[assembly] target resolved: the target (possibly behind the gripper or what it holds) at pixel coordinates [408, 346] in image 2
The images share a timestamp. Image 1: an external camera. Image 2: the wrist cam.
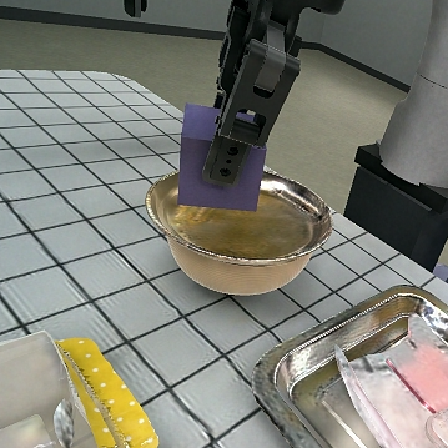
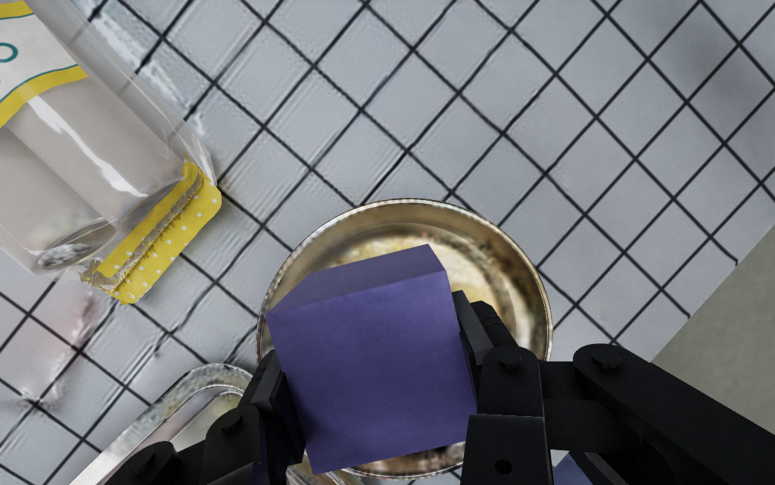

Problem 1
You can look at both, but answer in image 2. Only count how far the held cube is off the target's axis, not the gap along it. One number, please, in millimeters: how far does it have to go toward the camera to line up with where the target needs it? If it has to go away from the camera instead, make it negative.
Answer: -22.8 mm
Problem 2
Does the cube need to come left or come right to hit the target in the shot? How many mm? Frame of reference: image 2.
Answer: Right, 8.8 mm
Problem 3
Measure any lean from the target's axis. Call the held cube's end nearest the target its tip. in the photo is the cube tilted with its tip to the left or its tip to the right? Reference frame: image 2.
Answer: right
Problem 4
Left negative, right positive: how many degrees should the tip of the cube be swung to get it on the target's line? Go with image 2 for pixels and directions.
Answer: -3°
